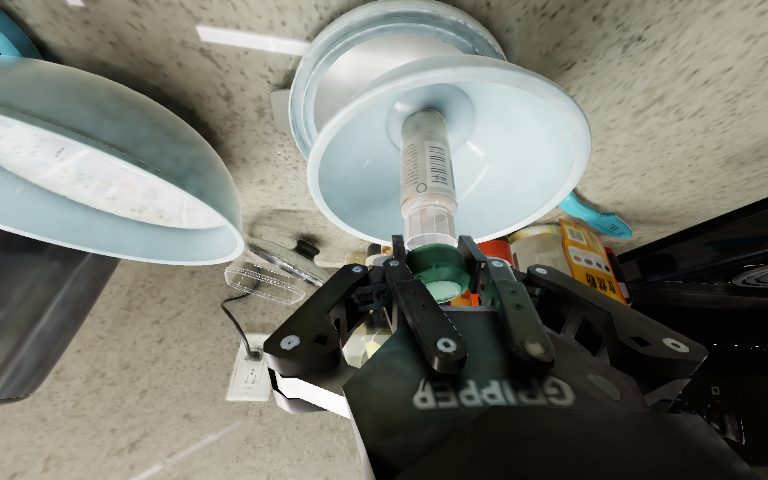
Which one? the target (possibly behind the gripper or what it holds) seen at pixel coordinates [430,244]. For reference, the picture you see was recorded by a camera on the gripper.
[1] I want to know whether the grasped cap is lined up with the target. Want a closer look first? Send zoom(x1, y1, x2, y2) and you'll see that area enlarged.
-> zoom(390, 190, 510, 310)
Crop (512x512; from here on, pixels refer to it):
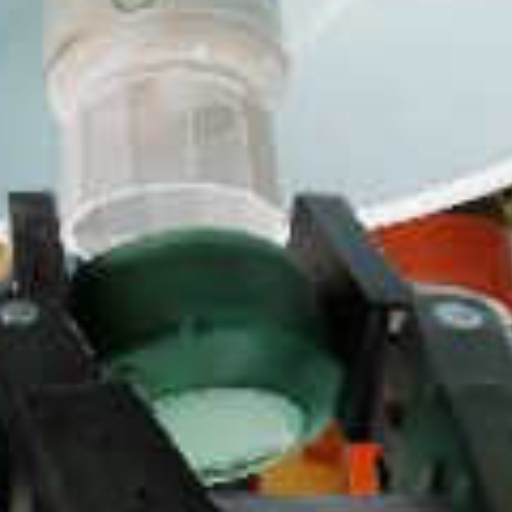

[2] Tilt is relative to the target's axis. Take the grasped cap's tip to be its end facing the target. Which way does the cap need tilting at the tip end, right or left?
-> Right

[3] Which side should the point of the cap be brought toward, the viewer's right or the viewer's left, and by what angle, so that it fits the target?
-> The viewer's right, 8°

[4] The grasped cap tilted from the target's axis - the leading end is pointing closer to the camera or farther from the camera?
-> farther

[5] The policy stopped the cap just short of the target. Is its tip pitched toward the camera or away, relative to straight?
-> Its tip is pitched away from the camera.
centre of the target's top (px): (172, 233)
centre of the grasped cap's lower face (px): (175, 306)
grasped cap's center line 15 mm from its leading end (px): (195, 391)
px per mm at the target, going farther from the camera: 2.7
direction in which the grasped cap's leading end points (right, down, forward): [-0.06, -0.75, 0.66]

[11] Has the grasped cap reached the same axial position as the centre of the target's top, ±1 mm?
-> no
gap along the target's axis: 12.5 mm
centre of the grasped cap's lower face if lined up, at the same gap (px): (176, 307)
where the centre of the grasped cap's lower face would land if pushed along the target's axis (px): (171, 232)
